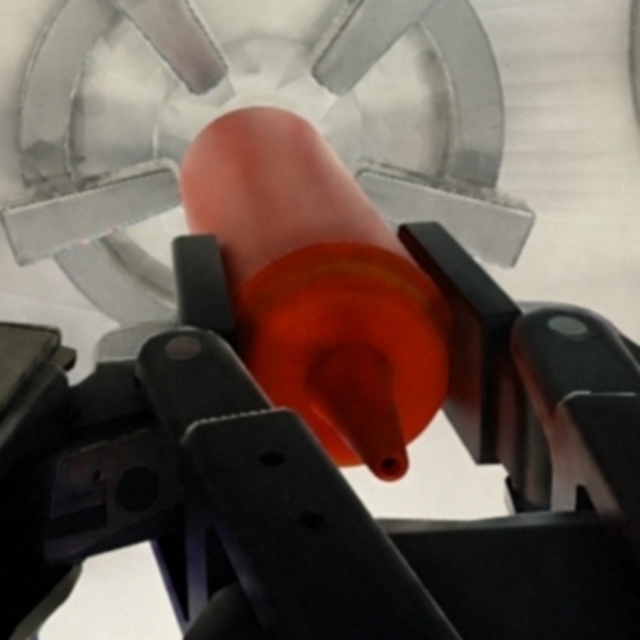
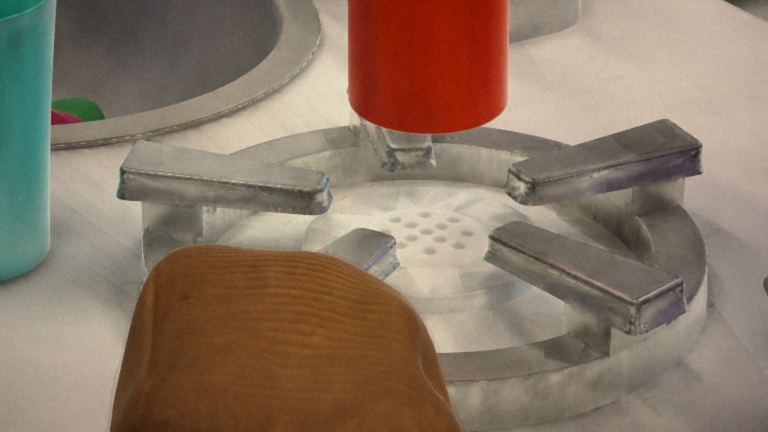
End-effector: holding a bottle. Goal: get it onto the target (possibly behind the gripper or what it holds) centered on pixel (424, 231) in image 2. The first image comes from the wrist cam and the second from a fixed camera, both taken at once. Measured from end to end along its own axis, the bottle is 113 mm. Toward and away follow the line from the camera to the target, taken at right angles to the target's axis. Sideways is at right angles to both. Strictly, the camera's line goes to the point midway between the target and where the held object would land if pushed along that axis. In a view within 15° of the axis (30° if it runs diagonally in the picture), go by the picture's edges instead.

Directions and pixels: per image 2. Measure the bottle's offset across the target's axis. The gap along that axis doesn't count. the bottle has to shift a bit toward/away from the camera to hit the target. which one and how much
away, 6.9 mm
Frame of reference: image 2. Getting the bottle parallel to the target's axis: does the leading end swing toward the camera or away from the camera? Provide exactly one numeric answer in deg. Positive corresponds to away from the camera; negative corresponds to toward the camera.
-1
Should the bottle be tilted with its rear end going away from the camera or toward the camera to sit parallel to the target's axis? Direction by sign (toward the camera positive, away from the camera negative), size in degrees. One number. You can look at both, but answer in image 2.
-1
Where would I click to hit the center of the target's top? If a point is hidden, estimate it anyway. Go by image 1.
(261, 146)
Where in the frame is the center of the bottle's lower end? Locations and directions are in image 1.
(256, 179)
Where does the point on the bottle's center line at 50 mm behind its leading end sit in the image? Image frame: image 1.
(294, 263)
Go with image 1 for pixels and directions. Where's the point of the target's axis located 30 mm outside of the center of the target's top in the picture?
(279, 183)
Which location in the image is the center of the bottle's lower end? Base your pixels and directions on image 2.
(428, 102)
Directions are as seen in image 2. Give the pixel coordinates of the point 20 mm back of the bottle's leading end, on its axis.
(428, 19)
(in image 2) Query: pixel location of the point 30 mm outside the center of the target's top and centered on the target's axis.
(427, 113)
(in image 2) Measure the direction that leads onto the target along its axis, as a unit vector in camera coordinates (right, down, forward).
[-0.02, 0.89, 0.45]
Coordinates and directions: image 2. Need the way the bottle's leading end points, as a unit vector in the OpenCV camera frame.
[0.00, 0.89, 0.46]
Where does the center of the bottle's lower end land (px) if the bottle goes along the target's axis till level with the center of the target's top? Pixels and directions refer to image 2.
(424, 245)
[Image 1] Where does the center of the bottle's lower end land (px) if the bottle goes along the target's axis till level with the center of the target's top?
(238, 135)
